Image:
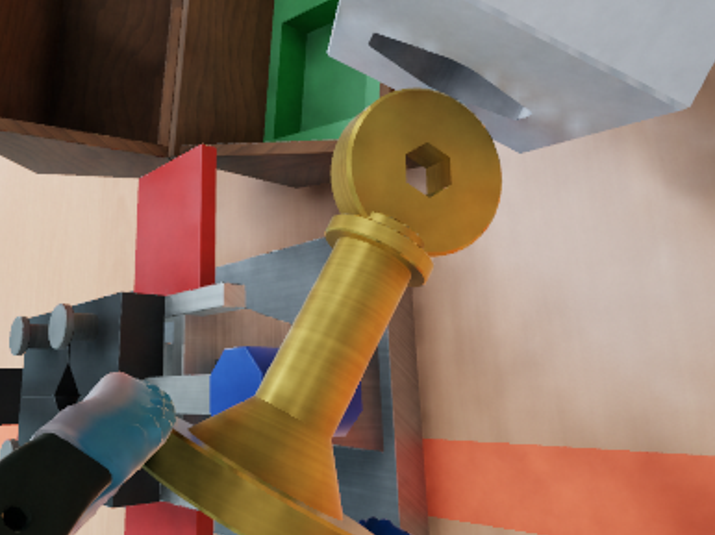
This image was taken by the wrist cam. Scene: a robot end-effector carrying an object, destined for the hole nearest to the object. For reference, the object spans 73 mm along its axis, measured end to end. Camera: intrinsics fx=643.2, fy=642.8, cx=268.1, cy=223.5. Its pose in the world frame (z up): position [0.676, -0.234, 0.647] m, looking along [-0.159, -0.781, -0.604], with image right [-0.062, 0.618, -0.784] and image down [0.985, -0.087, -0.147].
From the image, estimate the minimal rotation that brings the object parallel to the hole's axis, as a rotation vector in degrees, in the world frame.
[7, 10, -11]
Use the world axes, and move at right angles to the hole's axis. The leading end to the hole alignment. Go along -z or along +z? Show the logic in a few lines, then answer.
Move right ≈ -3.0 mm, along [0.42, 0.62, -0.66]
Move to the far side ≈ -0.6 mm, along [-0.12, -0.69, -0.72]
z: -3.0 × -0.66 + -0.6 × -0.72 = 2.4 mm
Answer: +z
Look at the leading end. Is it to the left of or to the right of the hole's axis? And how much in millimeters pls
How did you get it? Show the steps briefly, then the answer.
Leading end at (450, 109), hole at (447, 77)
Gap along the axis ≈ 4.4 mm
Pushed straight in, it lands at (462, 86)
Its miss has a component of 17.7 px right
Scale that way ≈ 5.87 px/mm
Offset = 17.7 / 5.87 = 3.0 mm
Answer: 3.0 mm right
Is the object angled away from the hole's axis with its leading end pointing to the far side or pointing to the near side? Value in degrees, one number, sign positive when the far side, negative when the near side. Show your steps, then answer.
If it were straight, the object would be seen about 76° from end-on
It's seen about 59° from end-on
Its back end leans 76 - 59 = 17° to the near side, so its leading end points to the far side
Answer: +17
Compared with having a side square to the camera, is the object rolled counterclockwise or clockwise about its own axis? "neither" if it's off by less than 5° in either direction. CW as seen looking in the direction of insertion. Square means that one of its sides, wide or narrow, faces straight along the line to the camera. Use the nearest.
Clockwise
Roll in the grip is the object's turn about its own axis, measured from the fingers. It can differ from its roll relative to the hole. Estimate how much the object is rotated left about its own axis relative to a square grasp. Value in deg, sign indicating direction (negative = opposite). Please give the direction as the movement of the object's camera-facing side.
+9
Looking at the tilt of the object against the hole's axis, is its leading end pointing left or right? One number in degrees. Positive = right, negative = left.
0
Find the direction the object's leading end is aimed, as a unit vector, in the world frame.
[-0.90, 0.16, -0.41]
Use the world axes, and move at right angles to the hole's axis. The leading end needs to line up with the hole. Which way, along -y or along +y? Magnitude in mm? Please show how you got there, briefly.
Move right ≈ -3.0 mm, along [0.42, 0.62, -0.66]
Move to the far side ≈ -0.6 mm, along [-0.12, -0.69, -0.72]
y: -3.0 × 0.62 + -0.6 × -0.69 = -1.4 mm
Answer: 1.4 mm -y
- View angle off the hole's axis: 73°
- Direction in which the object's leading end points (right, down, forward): [0.48, -0.84, 0.26]
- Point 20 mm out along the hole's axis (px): (392, 180)
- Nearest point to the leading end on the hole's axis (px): (435, 100)
